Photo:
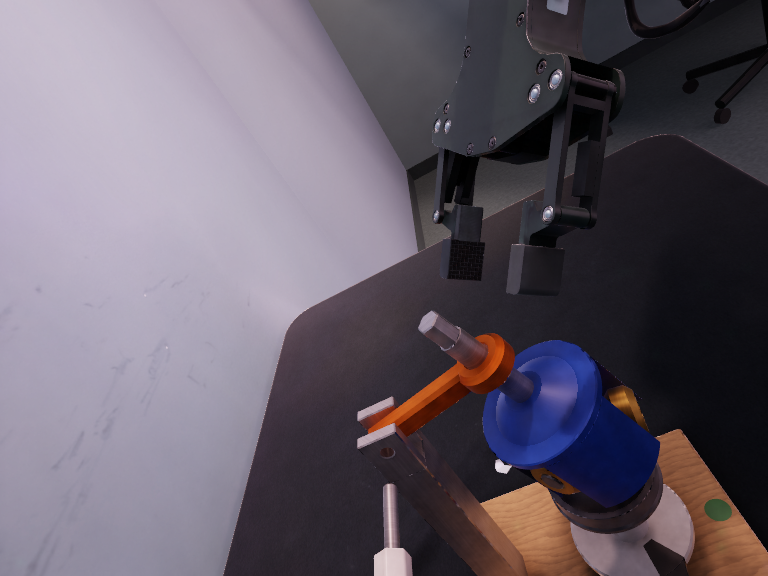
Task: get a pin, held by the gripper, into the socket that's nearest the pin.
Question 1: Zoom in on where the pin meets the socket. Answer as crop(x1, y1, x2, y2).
crop(290, 426, 440, 576)
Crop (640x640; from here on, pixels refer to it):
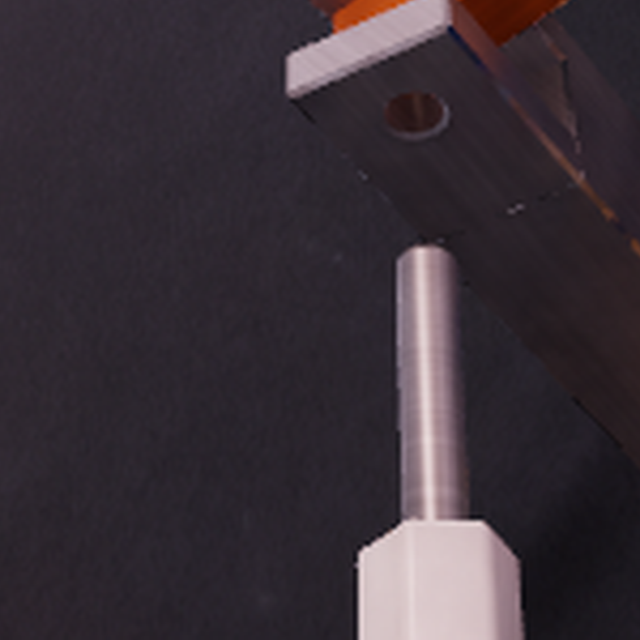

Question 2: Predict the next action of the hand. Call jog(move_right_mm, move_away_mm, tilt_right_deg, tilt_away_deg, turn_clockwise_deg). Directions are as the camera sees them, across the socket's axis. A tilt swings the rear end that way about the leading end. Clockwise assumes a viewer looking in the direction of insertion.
jog(-0.5, 0.5, 1, -5, 0)

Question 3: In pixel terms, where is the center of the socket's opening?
(414, 115)

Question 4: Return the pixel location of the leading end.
(426, 256)

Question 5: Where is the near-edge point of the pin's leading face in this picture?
(425, 239)

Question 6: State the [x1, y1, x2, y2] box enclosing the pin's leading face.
[396, 239, 456, 272]

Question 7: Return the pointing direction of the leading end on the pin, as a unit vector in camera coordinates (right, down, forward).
[-0.03, -0.61, 0.79]

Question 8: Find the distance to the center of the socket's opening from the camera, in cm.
23.6 cm

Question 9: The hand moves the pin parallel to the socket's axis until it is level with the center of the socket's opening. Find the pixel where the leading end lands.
(419, 111)
